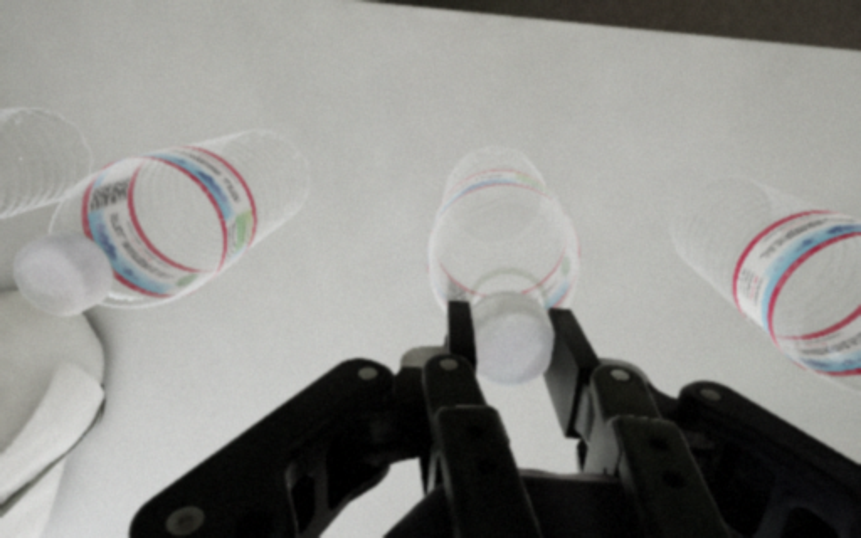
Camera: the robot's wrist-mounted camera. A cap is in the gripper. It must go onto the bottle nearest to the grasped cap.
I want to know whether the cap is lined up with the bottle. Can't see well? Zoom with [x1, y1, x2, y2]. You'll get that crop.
[410, 230, 580, 400]
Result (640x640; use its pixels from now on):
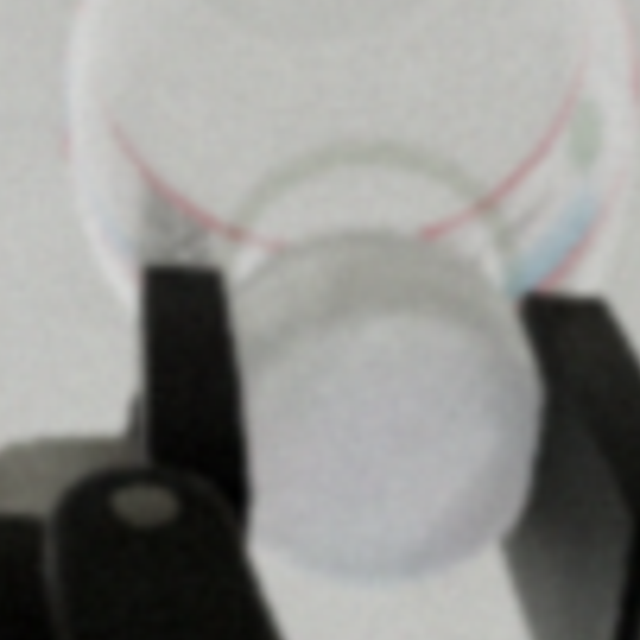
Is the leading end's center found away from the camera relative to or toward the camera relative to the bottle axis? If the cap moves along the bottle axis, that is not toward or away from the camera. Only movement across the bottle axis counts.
away
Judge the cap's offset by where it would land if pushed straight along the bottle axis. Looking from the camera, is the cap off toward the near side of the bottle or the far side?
Far side
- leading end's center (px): (360, 381)
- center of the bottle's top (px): (374, 338)
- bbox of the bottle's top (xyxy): [242, 217, 509, 455]
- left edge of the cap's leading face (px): (194, 402)
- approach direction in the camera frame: [0.09, -0.35, 0.93]
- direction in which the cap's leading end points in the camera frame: [0.03, -0.34, 0.94]
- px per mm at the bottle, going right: 11.9
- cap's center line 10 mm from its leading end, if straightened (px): (366, 439)
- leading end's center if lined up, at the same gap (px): (375, 348)
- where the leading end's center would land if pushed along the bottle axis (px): (359, 371)
